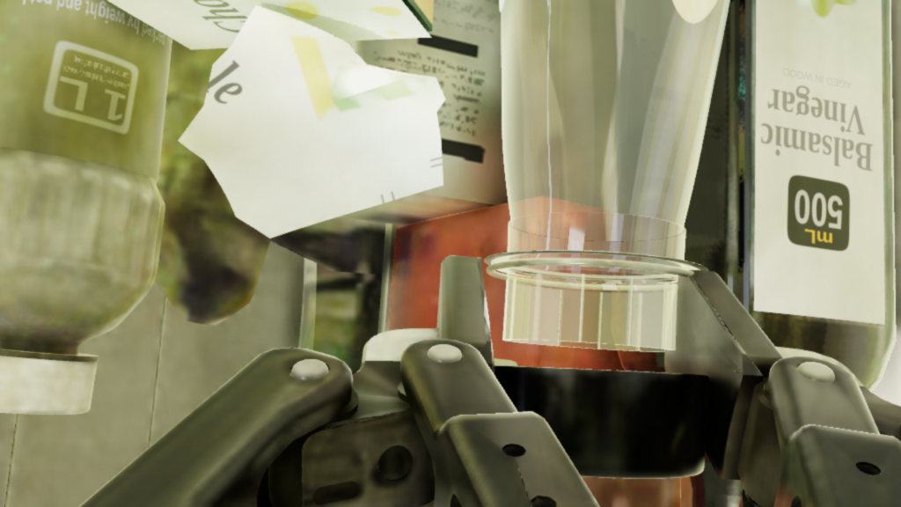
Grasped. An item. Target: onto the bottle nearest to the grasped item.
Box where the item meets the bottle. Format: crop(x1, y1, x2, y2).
crop(430, 67, 870, 507)
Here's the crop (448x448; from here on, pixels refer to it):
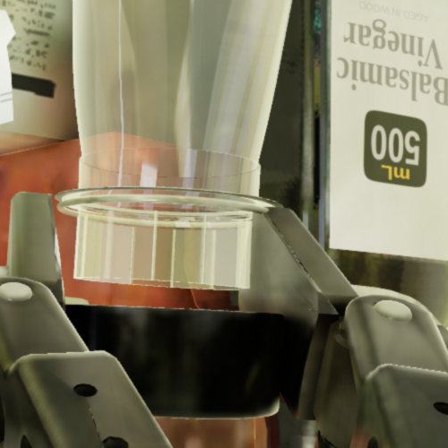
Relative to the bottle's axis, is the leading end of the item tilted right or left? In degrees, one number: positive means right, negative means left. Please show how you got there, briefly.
Leading end at (158, 308)
10 mm back along its center line: (157, 368)
If it were straight, that would be at (155, 368)
The difference has a component of 1.4 px right
At about 6.05 px/mm, that's 1.4 / 6.05 = 0.2 mm
Its back end leans asin(0.2 / 10) = 1° that way, so its leading end points left
Final answer: -1
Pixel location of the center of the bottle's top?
(162, 283)
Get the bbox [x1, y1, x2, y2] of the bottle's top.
[73, 276, 254, 290]
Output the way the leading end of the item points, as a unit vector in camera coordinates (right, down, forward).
[0.05, -0.99, 0.13]
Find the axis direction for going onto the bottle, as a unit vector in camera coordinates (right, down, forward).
[0.07, -0.99, 0.13]
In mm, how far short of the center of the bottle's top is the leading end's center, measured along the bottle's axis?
4.9 mm
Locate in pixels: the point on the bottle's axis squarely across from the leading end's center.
(161, 309)
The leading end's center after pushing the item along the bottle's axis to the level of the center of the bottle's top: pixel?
(160, 279)
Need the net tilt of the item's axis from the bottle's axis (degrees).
1°
